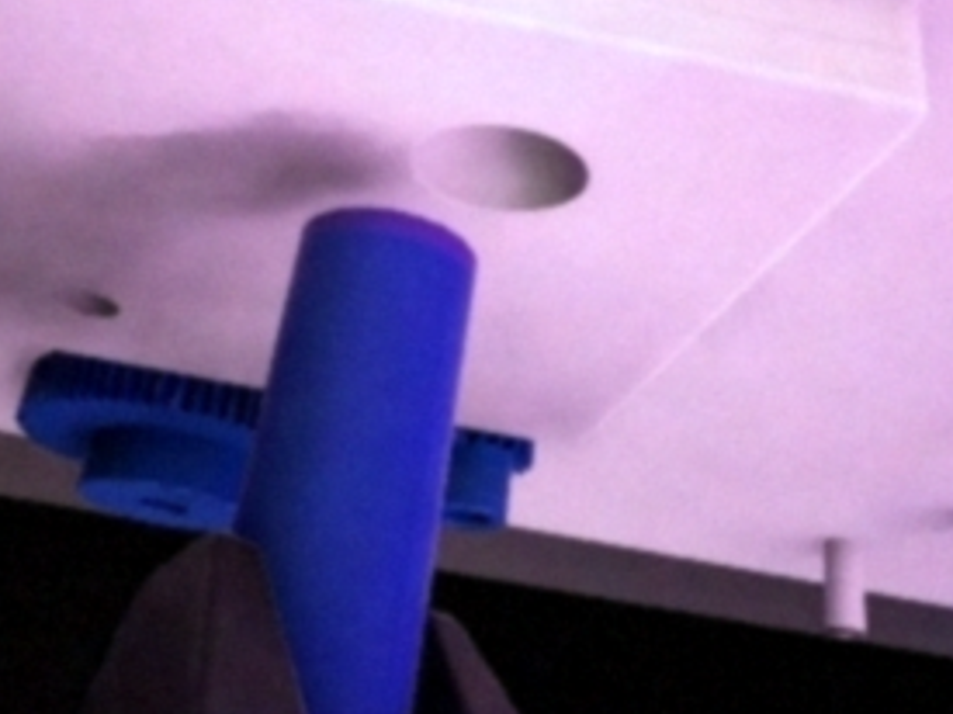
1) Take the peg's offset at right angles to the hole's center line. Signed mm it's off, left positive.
9.1 mm

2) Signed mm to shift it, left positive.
-9.1 mm

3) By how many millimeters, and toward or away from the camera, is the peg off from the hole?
3.5 mm toward the camera.

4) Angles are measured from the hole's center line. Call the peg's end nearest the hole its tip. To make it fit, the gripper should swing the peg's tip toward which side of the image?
Left

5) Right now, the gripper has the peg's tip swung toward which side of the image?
Right

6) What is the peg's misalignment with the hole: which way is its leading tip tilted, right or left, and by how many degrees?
Right, 1.9 degrees
